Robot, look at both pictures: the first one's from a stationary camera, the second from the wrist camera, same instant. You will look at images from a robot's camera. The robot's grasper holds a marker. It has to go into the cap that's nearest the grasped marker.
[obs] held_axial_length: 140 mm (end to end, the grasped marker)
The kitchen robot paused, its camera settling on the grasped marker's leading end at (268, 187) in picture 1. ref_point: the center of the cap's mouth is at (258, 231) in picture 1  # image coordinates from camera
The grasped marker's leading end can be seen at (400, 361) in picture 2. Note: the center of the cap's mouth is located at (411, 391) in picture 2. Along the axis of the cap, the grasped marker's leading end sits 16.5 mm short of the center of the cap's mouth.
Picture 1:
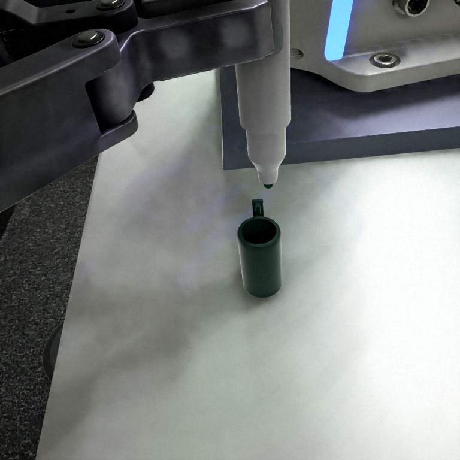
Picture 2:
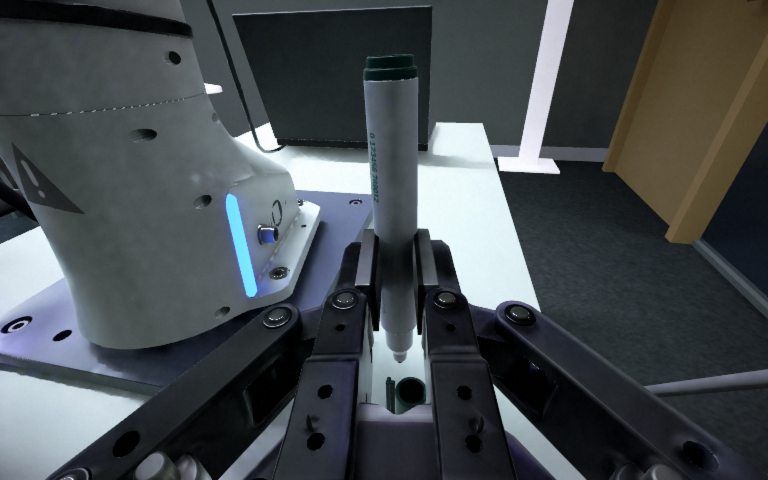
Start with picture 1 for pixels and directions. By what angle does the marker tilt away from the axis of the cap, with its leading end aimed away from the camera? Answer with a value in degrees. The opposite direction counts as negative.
-1
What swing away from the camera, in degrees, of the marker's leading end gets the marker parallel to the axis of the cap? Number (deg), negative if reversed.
1
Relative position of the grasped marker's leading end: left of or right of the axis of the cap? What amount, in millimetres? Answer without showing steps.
Right, 4.8 mm
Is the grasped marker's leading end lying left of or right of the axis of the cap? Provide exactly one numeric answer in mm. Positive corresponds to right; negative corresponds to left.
4.8
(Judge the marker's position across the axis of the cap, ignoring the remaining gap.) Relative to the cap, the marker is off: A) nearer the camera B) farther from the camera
B
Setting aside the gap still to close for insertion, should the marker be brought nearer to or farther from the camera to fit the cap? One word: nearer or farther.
nearer
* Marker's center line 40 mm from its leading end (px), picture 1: (264, 93)
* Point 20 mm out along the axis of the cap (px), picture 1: (255, 193)
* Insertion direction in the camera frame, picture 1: [0.09, 0.70, 0.70]
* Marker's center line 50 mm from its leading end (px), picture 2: (397, 288)
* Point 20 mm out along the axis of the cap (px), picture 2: (411, 367)
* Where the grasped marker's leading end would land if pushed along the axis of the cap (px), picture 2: (400, 380)
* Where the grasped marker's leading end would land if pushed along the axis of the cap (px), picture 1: (269, 218)
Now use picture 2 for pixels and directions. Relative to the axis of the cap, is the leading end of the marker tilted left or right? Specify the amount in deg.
Right, 1 degree
